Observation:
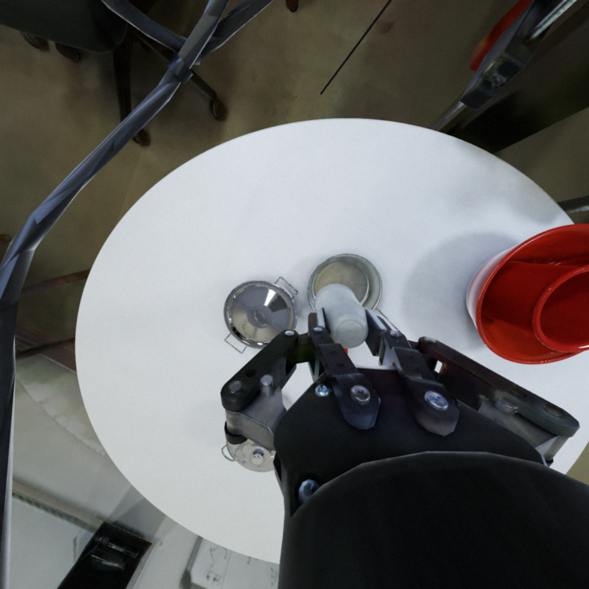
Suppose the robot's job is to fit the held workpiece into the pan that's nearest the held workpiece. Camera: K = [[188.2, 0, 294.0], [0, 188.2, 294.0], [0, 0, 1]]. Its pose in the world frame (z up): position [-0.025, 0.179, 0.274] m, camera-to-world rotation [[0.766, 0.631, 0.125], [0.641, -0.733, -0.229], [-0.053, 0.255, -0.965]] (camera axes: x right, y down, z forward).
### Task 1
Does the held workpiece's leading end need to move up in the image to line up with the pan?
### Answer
Yes
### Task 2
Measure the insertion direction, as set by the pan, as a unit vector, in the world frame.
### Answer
[0.00, 0.00, -1.00]
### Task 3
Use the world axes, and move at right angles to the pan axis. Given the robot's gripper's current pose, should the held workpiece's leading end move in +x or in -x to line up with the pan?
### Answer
+x
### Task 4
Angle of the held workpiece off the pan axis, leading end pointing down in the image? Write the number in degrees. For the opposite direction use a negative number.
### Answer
1
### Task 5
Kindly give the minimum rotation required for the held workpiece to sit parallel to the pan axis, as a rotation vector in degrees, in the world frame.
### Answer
[1, 1, 0]
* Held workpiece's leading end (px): (334, 304)
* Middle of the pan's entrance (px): (344, 291)
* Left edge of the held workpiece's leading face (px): (313, 303)
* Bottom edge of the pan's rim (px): (341, 324)
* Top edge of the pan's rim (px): (346, 255)
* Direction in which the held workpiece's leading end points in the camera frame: [0.06, -0.24, 0.97]
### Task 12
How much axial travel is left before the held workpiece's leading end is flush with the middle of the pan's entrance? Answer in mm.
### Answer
Can't tell exactly from this far: probably 25 to 52 mm. A closer look would help.
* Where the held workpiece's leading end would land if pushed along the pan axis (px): (329, 293)
